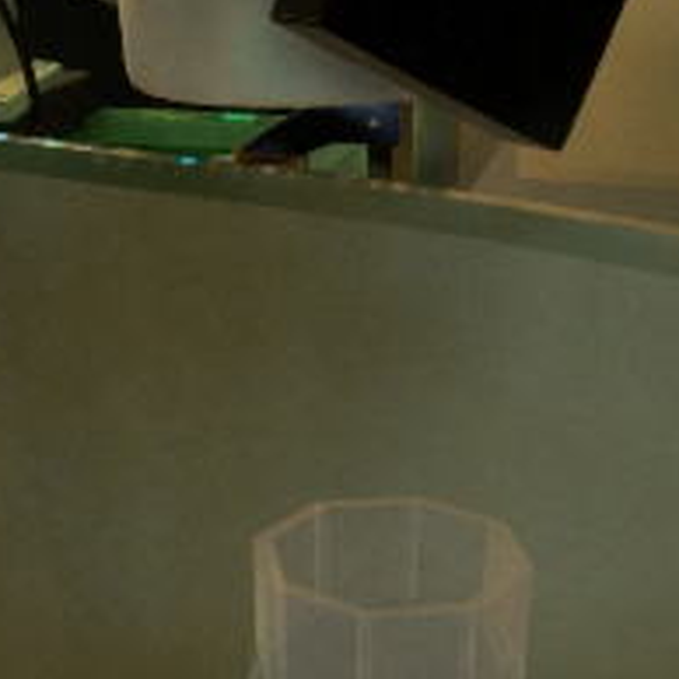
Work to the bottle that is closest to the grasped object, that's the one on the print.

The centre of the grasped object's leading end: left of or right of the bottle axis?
Left

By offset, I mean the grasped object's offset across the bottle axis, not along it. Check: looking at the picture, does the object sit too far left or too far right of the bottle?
Too far left

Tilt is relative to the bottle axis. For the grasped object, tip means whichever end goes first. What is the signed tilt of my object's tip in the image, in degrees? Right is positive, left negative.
2°

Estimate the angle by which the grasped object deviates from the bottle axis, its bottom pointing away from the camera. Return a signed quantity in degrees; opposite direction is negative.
-1

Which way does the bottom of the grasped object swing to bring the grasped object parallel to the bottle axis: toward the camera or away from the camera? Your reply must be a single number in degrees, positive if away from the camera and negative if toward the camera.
1

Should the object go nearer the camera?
Yes

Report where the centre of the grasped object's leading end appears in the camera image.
[316, 81]

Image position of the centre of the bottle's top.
[390, 552]

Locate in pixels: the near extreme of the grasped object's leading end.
[310, 110]

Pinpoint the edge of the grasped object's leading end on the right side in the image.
[507, 75]

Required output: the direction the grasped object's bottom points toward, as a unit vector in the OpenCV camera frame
[0.03, 0.86, 0.51]

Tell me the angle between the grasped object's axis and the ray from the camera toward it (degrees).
83 degrees

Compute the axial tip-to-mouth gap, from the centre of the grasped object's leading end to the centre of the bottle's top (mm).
34 mm

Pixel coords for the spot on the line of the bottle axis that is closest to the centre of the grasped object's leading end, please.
[406, 104]

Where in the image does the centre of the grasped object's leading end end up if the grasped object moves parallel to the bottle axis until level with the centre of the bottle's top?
[315, 500]
